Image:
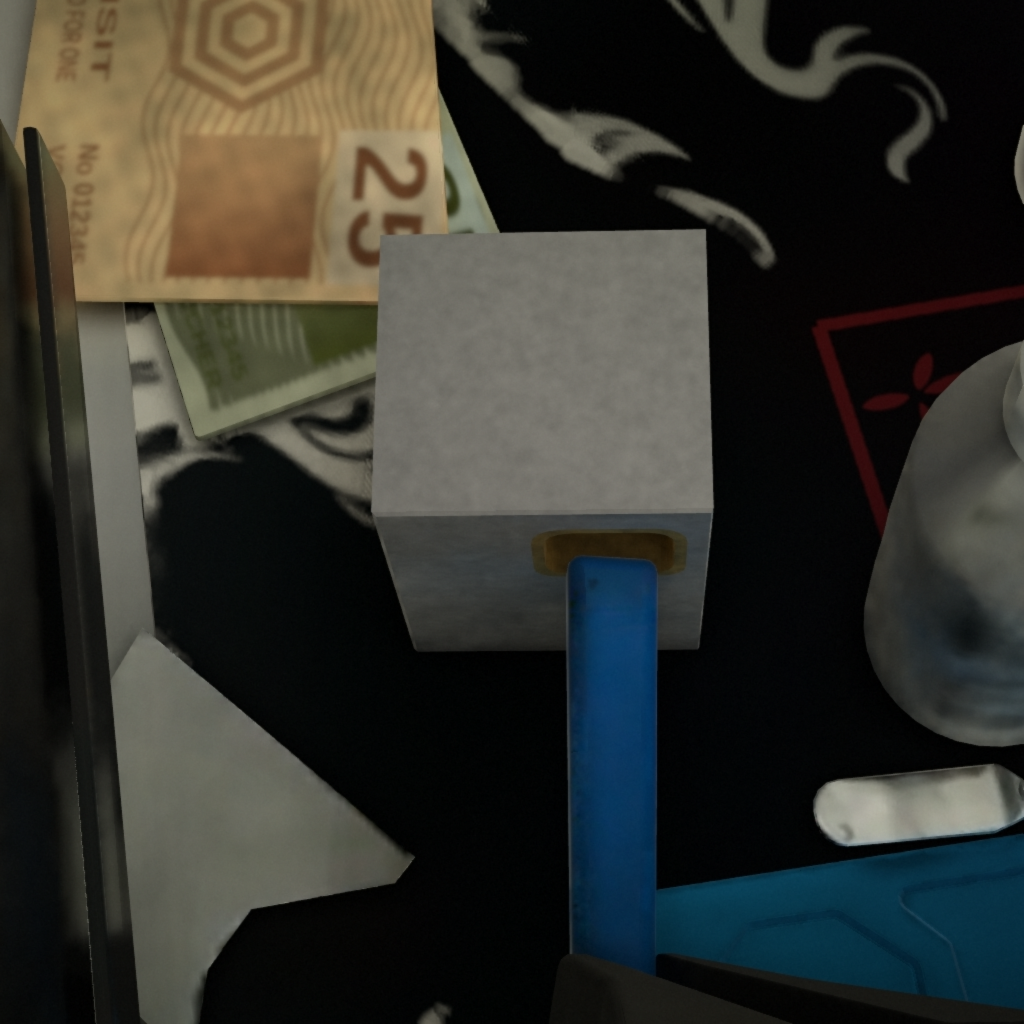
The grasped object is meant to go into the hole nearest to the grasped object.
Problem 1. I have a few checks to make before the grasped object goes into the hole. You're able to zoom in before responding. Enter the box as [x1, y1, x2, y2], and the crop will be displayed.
[310, 460, 780, 930]
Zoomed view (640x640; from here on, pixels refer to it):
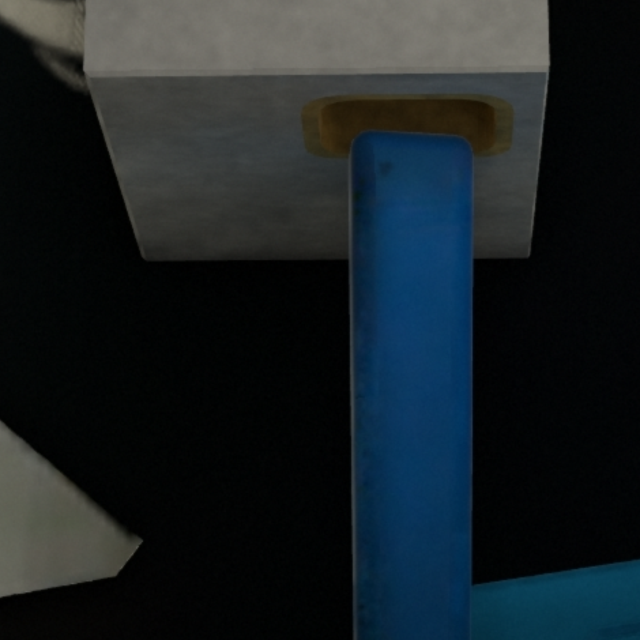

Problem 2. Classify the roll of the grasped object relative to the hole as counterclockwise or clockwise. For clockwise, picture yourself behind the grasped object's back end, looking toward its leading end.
Clockwise

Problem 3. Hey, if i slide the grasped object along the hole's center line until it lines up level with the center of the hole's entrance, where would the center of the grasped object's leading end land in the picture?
[409, 127]

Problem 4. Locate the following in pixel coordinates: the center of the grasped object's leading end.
[409, 137]

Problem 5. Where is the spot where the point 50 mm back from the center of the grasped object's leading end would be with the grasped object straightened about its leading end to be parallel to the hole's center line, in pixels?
[414, 600]

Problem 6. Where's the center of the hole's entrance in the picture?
[407, 126]

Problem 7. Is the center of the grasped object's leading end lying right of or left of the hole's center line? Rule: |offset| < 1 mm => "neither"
neither

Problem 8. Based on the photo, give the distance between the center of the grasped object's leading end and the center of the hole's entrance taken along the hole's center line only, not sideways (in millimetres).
1.1 mm

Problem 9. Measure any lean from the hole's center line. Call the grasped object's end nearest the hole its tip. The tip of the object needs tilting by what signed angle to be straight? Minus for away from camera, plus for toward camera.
-5.3°

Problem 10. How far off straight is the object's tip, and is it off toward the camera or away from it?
5.3°, toward the camera

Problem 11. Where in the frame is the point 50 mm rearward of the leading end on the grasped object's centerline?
[410, 606]

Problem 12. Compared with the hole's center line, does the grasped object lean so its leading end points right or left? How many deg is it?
Right, 0.4°

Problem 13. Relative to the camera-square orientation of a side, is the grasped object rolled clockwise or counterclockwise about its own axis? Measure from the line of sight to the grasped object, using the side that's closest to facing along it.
Clockwise

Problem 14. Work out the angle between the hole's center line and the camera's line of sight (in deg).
70.2°

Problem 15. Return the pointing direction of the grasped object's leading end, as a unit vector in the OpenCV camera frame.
[0.01, -0.96, 0.27]

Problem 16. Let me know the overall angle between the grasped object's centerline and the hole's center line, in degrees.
5.3°
